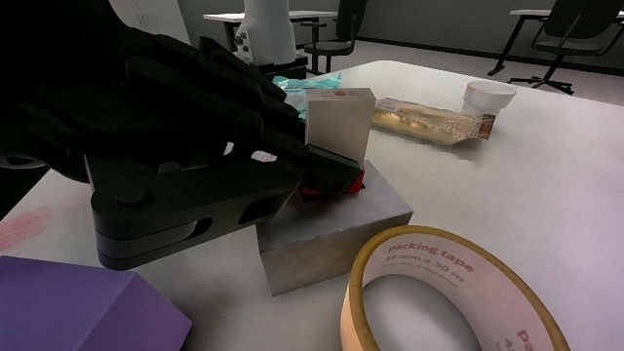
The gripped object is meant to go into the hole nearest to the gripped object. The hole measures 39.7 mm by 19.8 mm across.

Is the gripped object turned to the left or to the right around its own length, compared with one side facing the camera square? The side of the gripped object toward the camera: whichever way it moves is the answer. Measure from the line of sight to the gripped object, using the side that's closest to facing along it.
Right
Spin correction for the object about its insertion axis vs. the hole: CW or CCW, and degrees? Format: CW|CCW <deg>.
CCW 13
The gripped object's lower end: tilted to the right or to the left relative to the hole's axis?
Left
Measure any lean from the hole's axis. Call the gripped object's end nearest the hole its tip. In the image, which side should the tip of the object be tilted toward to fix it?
Right
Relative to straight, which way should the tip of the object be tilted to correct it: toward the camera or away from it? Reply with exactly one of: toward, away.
toward
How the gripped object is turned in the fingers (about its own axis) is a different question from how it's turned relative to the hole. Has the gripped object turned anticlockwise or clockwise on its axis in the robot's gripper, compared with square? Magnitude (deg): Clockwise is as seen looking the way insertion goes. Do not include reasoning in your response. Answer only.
6° clockwise
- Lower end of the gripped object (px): [330, 183]
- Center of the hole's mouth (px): [330, 184]
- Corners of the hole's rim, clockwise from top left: [298, 181], [350, 170], [363, 187], [306, 200]
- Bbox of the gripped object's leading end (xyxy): [302, 173, 359, 194]
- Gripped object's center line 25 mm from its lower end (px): [333, 155]
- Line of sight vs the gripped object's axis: 43°
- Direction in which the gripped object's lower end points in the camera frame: [-0.02, 0.70, 0.71]
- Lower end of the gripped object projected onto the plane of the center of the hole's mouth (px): [330, 184]
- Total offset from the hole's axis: 0 mm
